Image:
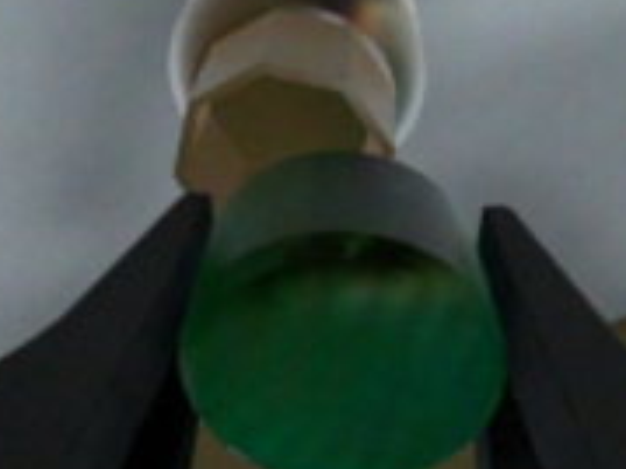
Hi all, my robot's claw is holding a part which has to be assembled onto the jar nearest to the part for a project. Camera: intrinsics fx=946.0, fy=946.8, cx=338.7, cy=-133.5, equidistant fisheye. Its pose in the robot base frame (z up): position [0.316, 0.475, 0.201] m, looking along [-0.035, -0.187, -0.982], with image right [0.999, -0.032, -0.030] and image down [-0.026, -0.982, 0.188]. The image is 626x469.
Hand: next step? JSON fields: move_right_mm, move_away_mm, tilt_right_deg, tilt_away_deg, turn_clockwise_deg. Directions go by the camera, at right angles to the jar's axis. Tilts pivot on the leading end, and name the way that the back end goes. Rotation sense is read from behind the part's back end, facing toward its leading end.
{"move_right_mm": -8.3, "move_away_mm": -9.9, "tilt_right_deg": 0, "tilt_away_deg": 7, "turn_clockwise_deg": 0}
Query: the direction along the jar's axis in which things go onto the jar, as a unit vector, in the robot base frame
[0.00, 0.00, -1.00]
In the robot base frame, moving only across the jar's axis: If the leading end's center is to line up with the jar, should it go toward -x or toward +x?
-x
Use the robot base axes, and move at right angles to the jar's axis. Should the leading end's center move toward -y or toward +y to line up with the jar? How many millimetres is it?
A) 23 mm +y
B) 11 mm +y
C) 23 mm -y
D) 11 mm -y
B
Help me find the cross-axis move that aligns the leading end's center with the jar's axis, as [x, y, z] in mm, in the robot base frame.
[-6.9, 10.9, 0.0]
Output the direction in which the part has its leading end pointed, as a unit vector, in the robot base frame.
[-0.01, -0.13, -0.99]
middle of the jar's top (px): [282, 166]
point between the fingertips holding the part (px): [345, 238]
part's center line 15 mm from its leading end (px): [339, 339]
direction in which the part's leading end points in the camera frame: [0.02, -0.06, 1.00]
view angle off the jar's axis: 29 deg
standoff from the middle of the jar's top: 7 mm
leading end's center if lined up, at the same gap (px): [277, 194]
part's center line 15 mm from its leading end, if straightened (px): [338, 353]
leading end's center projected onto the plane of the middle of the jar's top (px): [343, 242]
